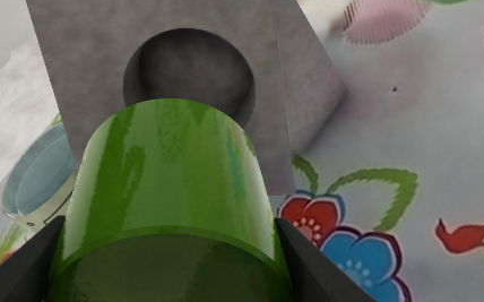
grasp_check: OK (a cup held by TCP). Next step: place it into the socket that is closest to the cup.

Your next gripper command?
Tilt the cup's rear end 10° to the left and 4° nearer to the camera, pivoting on its leading end. Move the cup 2 mm to the left and 7 mm nearer to the camera. Then slide it straight in.

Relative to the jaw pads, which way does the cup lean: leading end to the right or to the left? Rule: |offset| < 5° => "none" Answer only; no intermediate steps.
none
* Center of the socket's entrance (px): (187, 93)
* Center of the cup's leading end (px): (169, 174)
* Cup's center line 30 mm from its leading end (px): (169, 258)
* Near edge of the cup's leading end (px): (194, 101)
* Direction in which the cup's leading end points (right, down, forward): [0.00, -0.45, 0.89]
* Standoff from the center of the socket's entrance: 46 mm
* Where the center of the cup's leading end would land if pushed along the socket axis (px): (188, 110)
